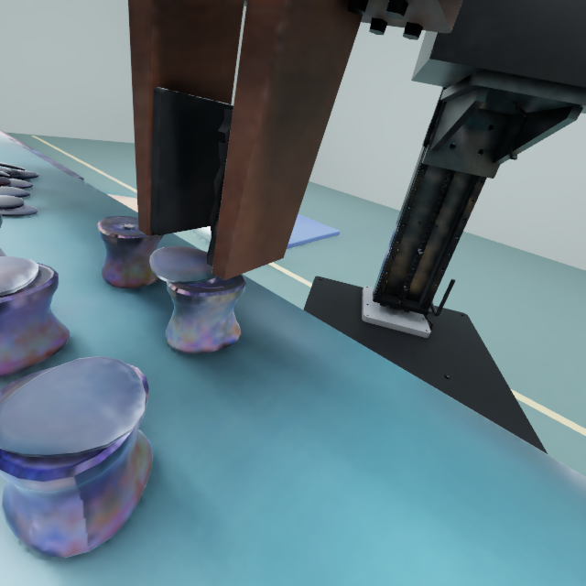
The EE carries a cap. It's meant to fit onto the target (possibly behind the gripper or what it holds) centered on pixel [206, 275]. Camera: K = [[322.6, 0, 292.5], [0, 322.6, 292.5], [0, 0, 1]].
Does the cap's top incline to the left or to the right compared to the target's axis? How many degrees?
1 deg right
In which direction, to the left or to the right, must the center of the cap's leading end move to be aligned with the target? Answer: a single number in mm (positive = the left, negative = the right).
-5.5
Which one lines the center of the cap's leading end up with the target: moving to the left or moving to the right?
Right
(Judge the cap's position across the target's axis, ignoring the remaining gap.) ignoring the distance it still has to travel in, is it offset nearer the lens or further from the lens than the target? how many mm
nearer the lens, 5.6 mm
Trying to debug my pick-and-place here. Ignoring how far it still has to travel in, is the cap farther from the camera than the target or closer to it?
Closer
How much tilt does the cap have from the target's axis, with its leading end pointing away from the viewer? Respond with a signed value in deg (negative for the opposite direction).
+3
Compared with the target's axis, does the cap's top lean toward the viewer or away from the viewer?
Toward
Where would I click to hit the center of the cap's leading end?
(186, 265)
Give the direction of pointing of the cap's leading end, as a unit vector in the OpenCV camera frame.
[-0.22, 0.84, 0.50]
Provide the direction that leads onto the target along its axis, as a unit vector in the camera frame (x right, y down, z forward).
[-0.18, 0.87, 0.46]
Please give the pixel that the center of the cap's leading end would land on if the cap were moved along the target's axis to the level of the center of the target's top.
(186, 283)
